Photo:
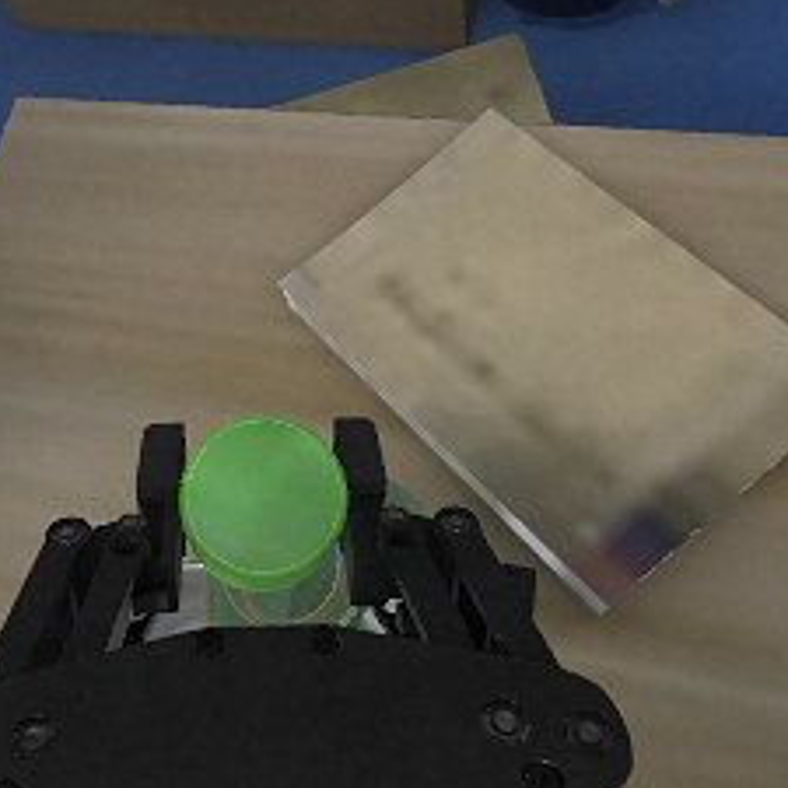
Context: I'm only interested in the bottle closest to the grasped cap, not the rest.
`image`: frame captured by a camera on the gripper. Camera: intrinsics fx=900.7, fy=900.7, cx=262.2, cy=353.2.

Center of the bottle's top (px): (282,563)
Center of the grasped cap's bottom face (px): (261,511)
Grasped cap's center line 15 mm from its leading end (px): (261,496)
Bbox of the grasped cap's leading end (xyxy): [183, 436, 340, 592]
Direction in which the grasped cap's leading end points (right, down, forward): [0.00, 0.35, 0.94]
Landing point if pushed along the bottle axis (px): (267,516)
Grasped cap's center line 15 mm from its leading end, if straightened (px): (240,495)
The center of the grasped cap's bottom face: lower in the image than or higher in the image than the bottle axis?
Higher
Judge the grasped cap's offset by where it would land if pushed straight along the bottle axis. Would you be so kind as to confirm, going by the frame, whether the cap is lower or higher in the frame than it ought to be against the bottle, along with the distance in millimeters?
Higher, 9.2 mm
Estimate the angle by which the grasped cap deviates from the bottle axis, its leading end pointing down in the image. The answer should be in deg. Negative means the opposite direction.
-1
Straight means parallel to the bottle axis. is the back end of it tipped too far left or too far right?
right
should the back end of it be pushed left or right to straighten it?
left
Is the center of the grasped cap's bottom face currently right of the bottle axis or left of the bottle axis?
Left
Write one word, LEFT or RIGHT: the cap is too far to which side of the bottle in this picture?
LEFT
